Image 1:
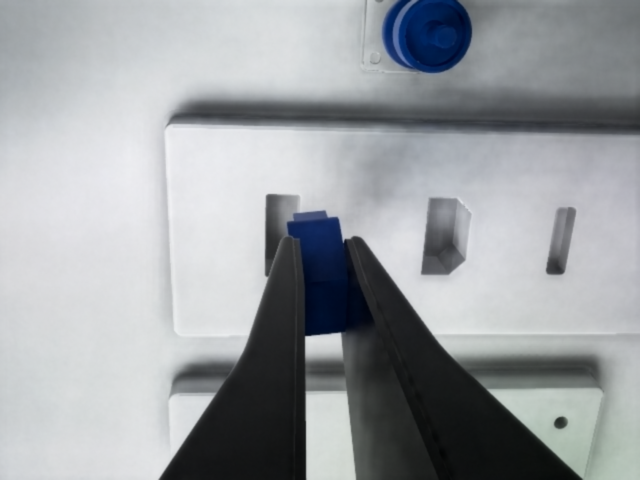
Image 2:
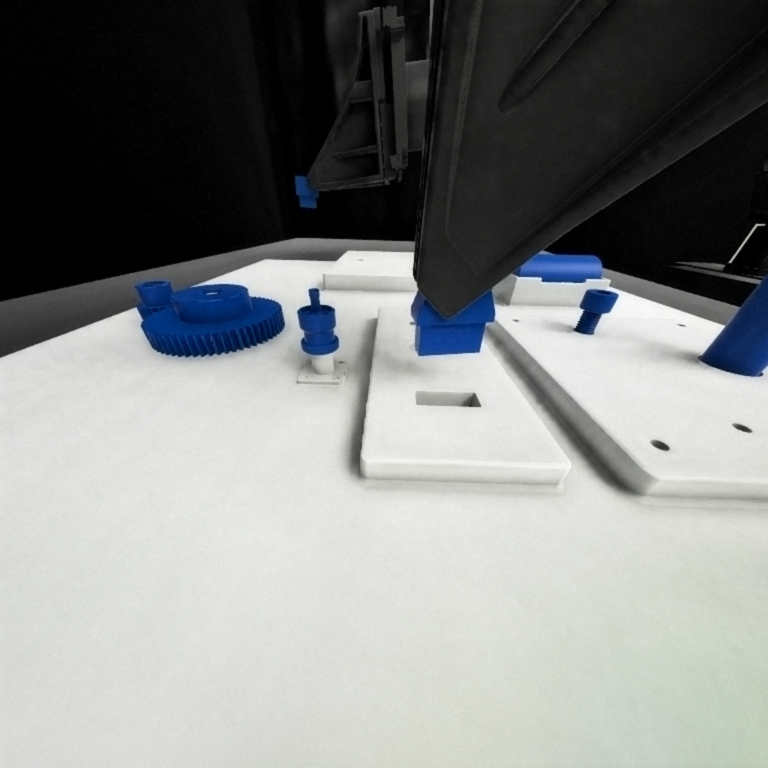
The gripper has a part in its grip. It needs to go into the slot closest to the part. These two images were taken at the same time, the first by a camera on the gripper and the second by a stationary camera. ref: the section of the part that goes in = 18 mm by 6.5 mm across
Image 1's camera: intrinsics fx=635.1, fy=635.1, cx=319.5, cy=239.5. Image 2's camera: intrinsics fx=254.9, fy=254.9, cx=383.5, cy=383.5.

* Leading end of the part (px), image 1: (313, 254)
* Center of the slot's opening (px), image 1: (282, 236)
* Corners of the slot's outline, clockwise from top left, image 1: (265, 194), (300, 194), (298, 277), (265, 276)
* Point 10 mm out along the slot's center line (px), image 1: (283, 253)
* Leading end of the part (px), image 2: (446, 349)
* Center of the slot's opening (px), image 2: (446, 398)
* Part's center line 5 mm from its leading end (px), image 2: (448, 333)
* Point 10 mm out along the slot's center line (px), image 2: (452, 370)
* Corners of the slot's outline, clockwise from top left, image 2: (414, 390), (474, 392), (481, 406), (416, 404)
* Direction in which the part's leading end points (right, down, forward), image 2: [0.02, 0.83, 0.56]
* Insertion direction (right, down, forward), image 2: [-0.02, 0.83, 0.56]
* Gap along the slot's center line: 14 mm
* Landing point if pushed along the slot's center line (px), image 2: (439, 387)
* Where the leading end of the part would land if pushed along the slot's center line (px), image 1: (308, 231)
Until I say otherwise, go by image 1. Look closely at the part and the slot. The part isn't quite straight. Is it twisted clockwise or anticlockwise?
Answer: anticlockwise
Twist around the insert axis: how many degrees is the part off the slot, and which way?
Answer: 7°, counterclockwise
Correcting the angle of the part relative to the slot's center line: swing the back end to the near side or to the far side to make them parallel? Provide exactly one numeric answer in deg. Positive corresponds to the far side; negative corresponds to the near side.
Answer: 2
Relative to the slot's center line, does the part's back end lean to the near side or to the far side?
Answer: Near side
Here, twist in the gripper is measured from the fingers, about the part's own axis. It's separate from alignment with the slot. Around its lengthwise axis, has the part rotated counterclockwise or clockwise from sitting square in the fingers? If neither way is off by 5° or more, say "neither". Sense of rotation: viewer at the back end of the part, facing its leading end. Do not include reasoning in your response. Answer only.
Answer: Counterclockwise
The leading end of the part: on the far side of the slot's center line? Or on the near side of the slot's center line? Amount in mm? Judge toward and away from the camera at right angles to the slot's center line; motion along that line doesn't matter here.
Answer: 0 mm
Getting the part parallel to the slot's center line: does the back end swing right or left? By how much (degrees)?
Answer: 0°
